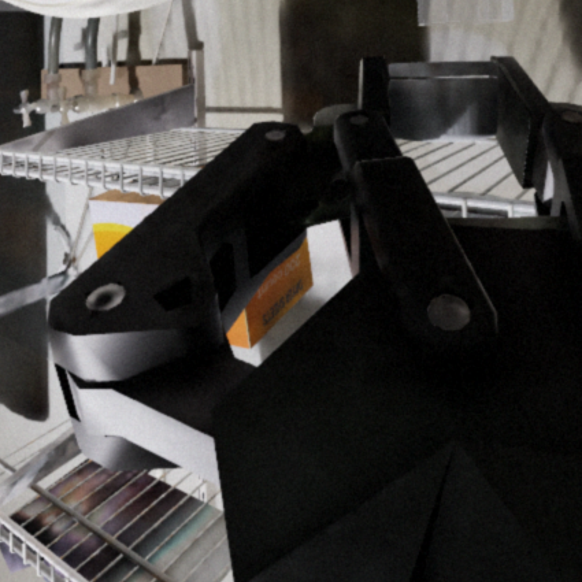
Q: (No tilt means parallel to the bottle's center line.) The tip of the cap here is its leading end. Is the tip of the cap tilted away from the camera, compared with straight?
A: Yes

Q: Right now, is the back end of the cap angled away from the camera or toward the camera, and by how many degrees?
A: Toward the camera, 2 degrees

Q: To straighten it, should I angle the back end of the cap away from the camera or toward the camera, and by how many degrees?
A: Away from the camera, 2 degrees

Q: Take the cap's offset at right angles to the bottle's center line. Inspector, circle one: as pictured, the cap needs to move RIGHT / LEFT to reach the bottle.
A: Right

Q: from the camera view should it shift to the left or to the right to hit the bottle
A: to the right

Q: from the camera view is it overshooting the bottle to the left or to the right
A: to the left
